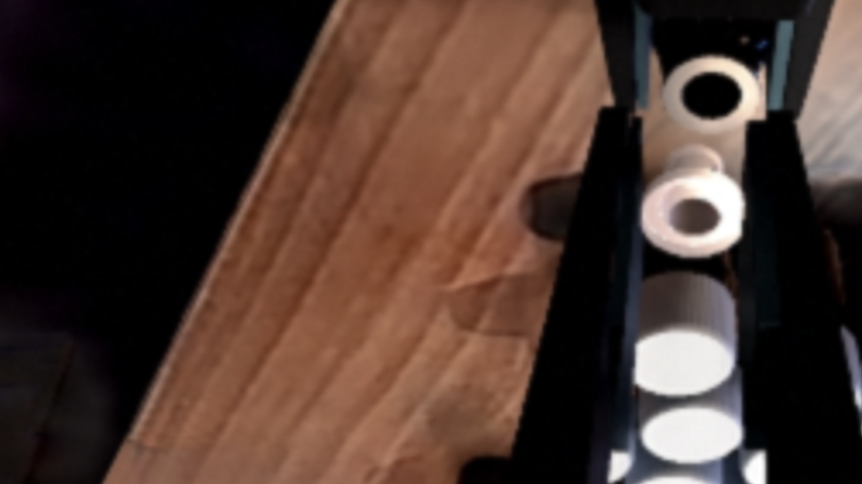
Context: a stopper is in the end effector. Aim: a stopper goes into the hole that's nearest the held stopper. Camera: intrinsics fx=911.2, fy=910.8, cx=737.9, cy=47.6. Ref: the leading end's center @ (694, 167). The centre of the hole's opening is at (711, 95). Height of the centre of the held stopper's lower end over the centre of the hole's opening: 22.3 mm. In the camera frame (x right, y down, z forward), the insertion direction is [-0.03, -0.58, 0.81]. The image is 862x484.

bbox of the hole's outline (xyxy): [682, 73, 740, 118]
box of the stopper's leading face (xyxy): [664, 143, 724, 190]
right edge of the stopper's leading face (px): (724, 167)
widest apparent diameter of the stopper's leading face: 60 px
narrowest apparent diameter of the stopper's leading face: 46 px
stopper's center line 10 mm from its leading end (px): (693, 207)
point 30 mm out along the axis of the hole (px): (713, 210)
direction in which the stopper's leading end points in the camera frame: [-0.03, -0.53, 0.85]
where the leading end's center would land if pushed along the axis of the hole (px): (695, 85)
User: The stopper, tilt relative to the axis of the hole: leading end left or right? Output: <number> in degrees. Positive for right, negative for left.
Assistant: 0
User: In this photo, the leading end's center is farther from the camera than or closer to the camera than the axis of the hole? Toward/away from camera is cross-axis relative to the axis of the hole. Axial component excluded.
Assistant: closer
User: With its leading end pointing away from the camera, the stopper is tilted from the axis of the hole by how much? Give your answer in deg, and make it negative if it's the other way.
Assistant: 3
